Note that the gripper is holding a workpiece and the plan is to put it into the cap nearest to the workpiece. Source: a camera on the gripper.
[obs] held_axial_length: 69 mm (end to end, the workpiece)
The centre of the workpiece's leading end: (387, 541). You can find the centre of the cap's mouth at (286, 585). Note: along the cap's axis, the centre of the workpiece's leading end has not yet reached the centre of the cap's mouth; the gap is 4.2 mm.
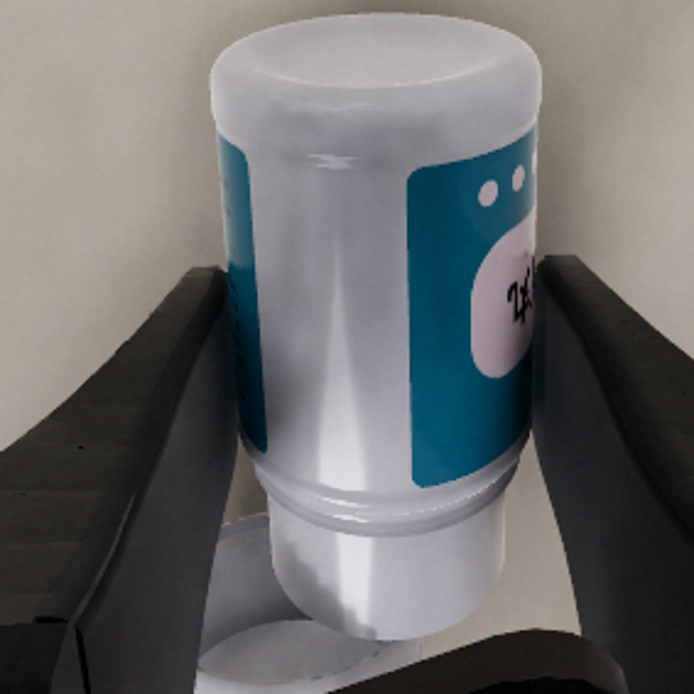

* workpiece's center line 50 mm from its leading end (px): (377, 196)
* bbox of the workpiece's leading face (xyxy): [272, 462, 504, 640]
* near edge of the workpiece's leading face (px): (397, 640)
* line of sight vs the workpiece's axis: 47 degrees
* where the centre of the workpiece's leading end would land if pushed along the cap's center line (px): (388, 570)
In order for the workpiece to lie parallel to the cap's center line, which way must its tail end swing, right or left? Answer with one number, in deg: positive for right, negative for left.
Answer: 1
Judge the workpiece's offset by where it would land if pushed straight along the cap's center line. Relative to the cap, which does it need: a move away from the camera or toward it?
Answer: toward
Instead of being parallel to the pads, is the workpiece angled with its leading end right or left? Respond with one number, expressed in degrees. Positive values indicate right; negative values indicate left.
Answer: 1
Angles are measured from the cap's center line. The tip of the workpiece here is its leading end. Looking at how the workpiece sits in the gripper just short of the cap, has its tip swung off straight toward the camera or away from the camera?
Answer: Its tip has swung 10° away from the camera.
